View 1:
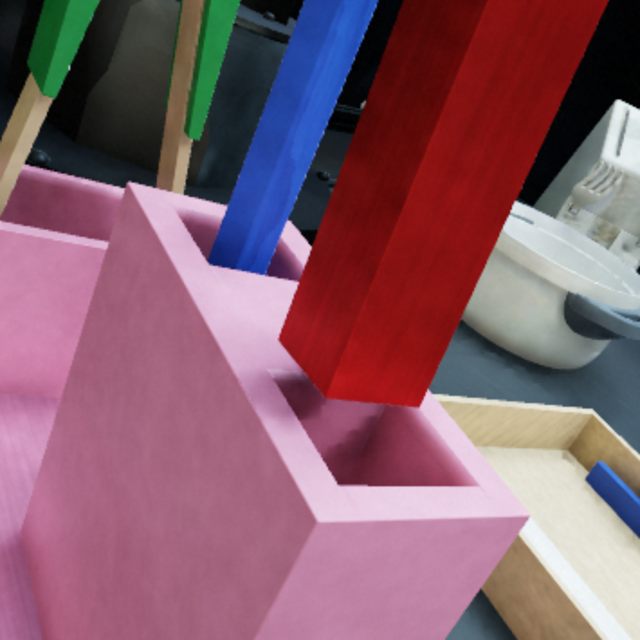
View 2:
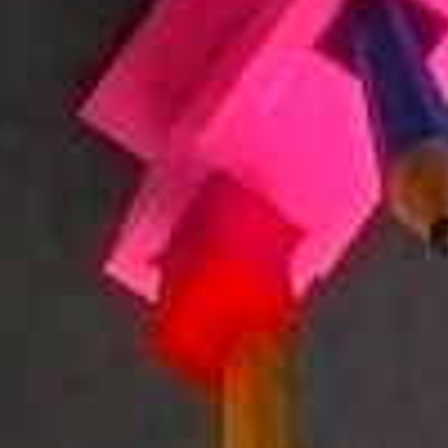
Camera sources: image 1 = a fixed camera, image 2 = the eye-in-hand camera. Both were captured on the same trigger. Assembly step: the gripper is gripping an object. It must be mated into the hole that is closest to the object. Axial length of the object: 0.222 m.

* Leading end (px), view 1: (347, 374)
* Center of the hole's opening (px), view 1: (373, 427)
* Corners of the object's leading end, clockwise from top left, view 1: (276, 340), (366, 353), (420, 409), (324, 399)
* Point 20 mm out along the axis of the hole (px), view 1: (442, 299)
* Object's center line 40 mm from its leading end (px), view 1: (475, 68)
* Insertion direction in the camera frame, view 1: [-0.42, 0.79, 0.44]
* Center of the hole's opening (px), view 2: (228, 245)
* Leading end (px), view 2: (226, 221)
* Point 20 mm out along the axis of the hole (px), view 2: (220, 286)
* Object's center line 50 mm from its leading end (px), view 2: (223, 306)
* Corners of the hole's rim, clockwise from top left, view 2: (214, 167), (308, 230), (242, 323), (147, 261)
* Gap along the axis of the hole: 4.5 mm
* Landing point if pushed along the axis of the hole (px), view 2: (227, 213)
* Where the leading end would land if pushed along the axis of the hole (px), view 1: (334, 401)
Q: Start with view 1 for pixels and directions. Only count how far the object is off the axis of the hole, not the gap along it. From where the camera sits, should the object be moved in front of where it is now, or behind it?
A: in front
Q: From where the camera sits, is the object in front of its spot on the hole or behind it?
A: behind
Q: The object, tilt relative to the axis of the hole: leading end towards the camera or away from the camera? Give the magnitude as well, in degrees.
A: Towards, 4°
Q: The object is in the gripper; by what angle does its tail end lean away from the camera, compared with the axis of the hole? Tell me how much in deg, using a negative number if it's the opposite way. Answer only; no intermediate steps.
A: 4
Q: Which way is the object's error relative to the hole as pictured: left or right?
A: Left
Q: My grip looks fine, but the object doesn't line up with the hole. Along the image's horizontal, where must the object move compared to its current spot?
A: To the right of it.
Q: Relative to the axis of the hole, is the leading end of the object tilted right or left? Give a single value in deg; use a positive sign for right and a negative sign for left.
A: 4
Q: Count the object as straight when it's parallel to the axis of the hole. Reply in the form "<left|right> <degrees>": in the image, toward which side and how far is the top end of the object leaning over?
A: left 4
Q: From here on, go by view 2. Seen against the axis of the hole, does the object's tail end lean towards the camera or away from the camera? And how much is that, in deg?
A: Towards, 5°
